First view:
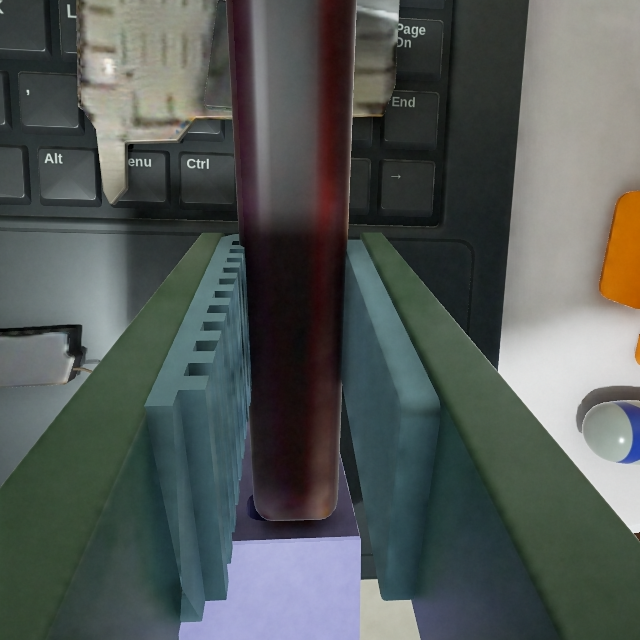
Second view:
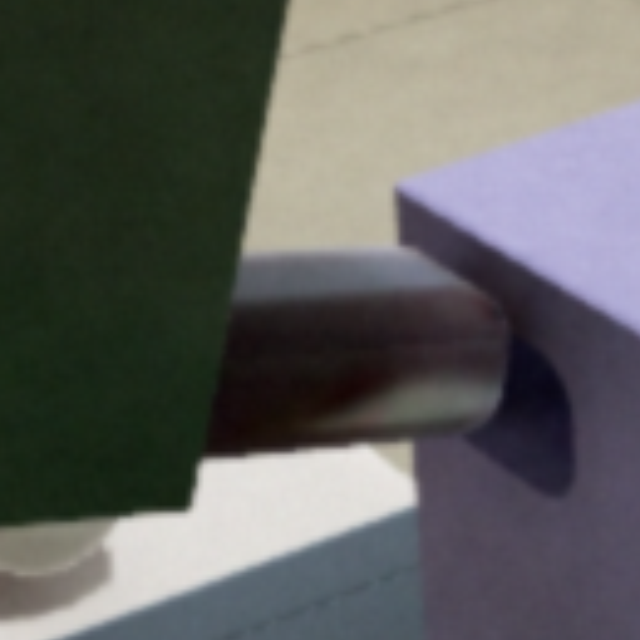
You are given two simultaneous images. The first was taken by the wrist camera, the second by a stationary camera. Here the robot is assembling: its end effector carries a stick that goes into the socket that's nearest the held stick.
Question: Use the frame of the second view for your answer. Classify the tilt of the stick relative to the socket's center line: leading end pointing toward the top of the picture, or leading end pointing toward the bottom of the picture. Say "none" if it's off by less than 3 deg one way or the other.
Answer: Down
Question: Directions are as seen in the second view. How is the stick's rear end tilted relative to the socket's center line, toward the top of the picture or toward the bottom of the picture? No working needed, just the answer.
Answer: Up
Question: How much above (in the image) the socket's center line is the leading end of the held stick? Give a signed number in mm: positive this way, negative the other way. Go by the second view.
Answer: 5
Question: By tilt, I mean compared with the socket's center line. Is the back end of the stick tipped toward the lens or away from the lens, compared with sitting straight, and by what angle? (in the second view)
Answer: Toward the lens, 8°
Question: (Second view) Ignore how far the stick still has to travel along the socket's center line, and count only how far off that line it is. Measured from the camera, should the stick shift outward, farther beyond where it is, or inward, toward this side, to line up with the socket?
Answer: Outward
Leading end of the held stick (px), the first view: (296, 507)
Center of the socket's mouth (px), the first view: (288, 503)
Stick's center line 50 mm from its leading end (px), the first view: (294, 266)
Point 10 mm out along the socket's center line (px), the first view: (287, 458)
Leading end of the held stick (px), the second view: (464, 336)
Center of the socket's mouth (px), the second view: (504, 399)
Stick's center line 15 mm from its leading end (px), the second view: (287, 349)
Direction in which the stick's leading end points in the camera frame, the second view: [0.85, -0.07, 0.52]
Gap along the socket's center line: 2 mm
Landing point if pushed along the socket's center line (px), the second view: (488, 327)
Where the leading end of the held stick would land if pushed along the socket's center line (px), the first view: (296, 517)
